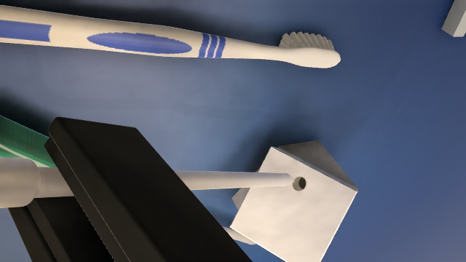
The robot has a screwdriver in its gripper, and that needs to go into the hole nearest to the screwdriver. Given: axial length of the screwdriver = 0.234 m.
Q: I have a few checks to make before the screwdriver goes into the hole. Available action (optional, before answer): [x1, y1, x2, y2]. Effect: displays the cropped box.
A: [240, 130, 340, 230]
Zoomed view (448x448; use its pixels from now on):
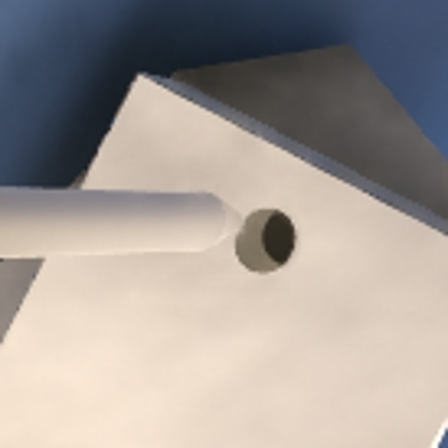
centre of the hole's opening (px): (265, 240)
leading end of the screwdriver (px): (235, 221)
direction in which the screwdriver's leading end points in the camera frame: [0.50, 0.10, 0.86]
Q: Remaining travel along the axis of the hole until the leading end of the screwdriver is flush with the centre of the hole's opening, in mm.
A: Hard to tell from nearly end-on: probably 0 to 12 mm. A side view would settle it.
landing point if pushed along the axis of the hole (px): (245, 219)
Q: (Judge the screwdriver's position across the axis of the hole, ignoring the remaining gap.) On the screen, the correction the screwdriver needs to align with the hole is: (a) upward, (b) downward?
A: (b) downward
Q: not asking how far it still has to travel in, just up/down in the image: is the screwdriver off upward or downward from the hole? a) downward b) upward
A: b
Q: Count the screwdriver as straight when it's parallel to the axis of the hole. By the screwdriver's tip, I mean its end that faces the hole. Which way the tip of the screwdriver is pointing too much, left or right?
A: It points too much to the right.
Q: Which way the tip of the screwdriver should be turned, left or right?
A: It should be turned to the left.
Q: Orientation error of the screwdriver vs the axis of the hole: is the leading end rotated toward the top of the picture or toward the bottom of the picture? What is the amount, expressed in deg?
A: 1 degree down
